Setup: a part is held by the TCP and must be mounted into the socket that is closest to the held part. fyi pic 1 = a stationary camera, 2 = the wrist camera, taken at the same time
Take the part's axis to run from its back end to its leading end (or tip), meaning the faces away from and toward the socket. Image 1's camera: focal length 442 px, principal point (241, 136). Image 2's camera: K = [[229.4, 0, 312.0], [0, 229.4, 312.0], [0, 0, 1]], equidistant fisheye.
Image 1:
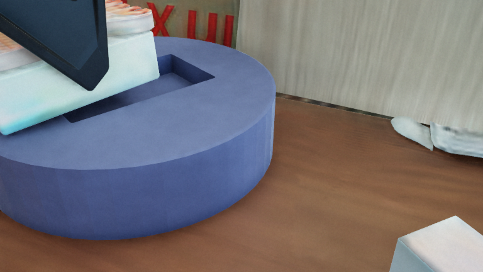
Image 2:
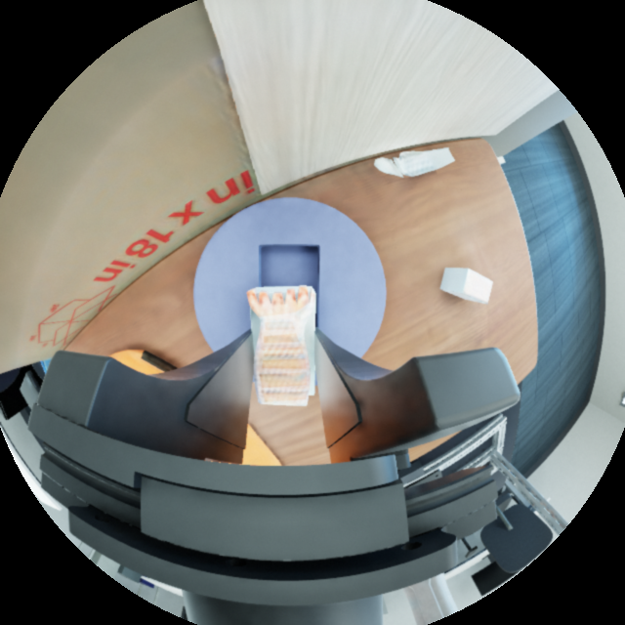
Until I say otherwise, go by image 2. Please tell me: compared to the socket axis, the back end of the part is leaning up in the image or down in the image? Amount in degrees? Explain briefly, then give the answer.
Leading end at (285, 336)
20 mm back along its center line: (284, 348)
If it were straight, that would be at (283, 346)
The difference has a component of 2.2 px down in the image
At about 1.61 px/mm, that's 2.2 / 1.61 = 1.4 mm
Its back end leans asin(1.4 / 20) = 4° that way, so its leading end points up in the image
So: 4 degrees down
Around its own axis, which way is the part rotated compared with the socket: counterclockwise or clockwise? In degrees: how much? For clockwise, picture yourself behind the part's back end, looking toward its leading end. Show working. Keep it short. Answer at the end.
Across its leading end, its midline runs from (258, 336) to (312, 335)
Matched to the socket, that would run from (258, 336) to (312, 336)
So it's rolled about 1° counterclockwise
So: 1 degree counterclockwise
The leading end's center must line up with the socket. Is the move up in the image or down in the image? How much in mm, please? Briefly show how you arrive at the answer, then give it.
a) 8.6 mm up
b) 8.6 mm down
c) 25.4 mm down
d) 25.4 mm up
Leading end at (285, 336), socket at (289, 298)
Gap along the axis ≈ 3.0 mm
Pushed straight in, it lands at (285, 335)
Its miss has a component of 37.1 px down in the image
Scale that way ≈ 1.46 px/mm
Offset = 37.1 / 1.46 = 25.4 mm
So: d
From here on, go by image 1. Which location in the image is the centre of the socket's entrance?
(129, 83)
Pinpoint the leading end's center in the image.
(71, 89)
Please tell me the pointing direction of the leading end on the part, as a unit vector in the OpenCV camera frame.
[0.04, 0.83, 0.56]
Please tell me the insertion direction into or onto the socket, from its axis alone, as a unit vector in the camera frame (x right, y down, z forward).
[-0.01, 0.86, 0.52]
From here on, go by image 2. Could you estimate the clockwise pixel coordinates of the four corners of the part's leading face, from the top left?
(255, 286), (312, 285), (312, 378), (261, 379)
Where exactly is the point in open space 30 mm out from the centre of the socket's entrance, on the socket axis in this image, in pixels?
(287, 304)
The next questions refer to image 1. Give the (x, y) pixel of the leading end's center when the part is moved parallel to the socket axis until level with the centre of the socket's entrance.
(73, 96)
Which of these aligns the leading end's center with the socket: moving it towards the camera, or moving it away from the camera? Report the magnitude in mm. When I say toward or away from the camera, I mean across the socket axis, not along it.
6.5 mm away
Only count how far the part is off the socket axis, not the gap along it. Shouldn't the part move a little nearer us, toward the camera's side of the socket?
No
